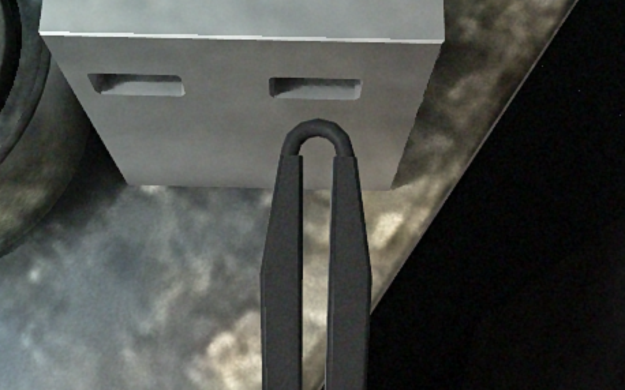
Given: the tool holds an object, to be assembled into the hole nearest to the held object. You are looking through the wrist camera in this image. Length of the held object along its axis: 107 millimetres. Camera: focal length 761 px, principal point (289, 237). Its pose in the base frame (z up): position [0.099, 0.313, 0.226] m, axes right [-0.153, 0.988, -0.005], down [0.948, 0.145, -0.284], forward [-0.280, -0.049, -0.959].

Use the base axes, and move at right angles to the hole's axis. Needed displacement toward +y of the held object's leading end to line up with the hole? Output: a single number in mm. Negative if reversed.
-0.6

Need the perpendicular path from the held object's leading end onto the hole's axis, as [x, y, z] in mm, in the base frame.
[0.1, -0.6, -11.4]

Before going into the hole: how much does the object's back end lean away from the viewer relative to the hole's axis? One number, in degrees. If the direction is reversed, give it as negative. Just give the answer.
0.2

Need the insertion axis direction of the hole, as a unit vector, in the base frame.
[-0.99, -0.13, 0.00]

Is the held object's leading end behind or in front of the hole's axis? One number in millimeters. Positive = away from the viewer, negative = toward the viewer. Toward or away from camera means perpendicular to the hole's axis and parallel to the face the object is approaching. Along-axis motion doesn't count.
-11.4

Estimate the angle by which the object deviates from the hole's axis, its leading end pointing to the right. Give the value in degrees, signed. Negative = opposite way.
0.0

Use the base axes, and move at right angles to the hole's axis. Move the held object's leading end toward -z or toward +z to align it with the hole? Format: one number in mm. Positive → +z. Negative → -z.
-11.4

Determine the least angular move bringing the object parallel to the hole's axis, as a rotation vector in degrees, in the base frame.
[0, 0, 0]
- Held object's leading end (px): (318, 118)
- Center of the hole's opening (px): (315, 88)
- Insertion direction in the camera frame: [0.03, -0.96, 0.28]
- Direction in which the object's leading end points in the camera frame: [0.03, -0.96, 0.28]
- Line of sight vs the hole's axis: 62.4°
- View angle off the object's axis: 64.8°
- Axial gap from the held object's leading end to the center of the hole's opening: 12.9 mm
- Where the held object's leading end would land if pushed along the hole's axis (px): (319, 64)
